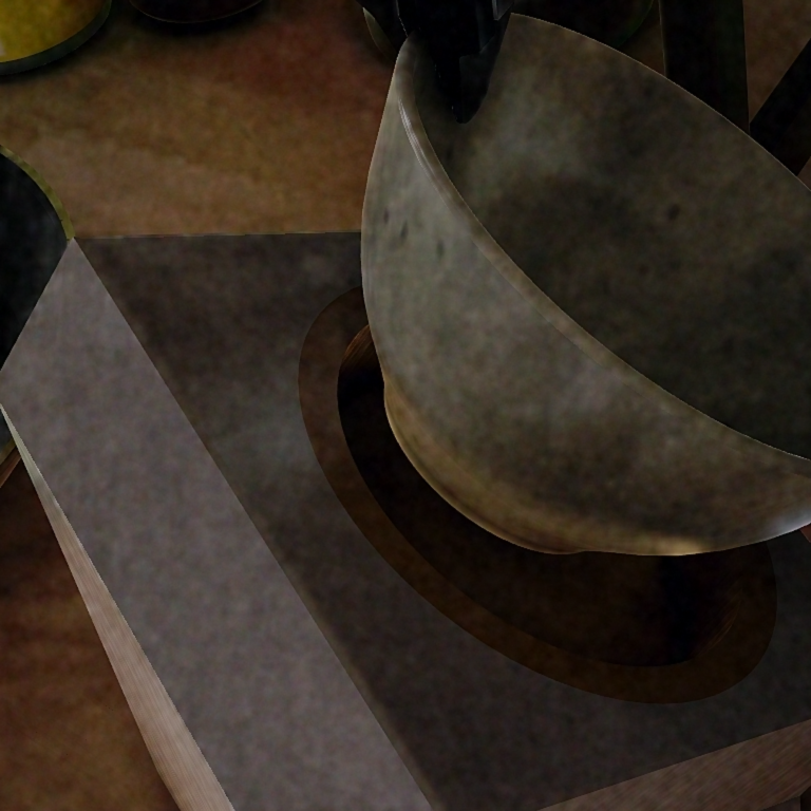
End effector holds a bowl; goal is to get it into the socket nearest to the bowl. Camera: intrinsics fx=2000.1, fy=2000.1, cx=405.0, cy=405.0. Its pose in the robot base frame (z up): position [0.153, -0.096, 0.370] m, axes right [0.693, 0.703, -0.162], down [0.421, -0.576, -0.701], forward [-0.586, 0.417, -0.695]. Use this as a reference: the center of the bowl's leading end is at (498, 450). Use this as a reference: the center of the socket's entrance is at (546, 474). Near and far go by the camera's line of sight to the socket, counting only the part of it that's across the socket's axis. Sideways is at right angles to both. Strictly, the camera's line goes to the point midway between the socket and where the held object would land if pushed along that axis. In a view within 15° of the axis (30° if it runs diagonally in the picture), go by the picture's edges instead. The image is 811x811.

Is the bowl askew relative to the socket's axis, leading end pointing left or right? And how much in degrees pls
2° left
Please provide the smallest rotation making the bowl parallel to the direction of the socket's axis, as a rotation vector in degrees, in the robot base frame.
[3, -1, -1]
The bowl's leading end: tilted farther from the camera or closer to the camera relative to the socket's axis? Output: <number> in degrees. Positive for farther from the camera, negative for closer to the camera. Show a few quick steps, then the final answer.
If it were straight, the bowl would be seen about 56° from end-on
It's seen about 59° from end-on
Its back end leans 59 - 56 = 3° farther from the camera, so its leading end points closer to the camera
Final answer: -3
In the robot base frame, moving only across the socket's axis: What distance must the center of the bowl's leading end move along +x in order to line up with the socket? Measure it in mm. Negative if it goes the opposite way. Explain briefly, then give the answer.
Move right ≈ 9.7 mm, along [0.84, 0.17, -0.52]
Move farther from the camera ≈ 6.2 mm, along [-0.38, 0.86, -0.35]
x: 9.7 × 0.84 + 6.2 × -0.38 = 5.8 mm
Final answer: 5.8
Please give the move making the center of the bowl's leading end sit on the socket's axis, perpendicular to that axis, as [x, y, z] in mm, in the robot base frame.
[5.8, 6.9, -7.1]
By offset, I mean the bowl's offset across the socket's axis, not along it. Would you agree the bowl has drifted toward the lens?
Yes
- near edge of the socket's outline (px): (459, 589)
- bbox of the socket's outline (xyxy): [337, 305, 742, 665]
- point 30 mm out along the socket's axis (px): (634, 364)
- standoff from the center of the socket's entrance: 1.7 mm
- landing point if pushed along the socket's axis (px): (493, 456)
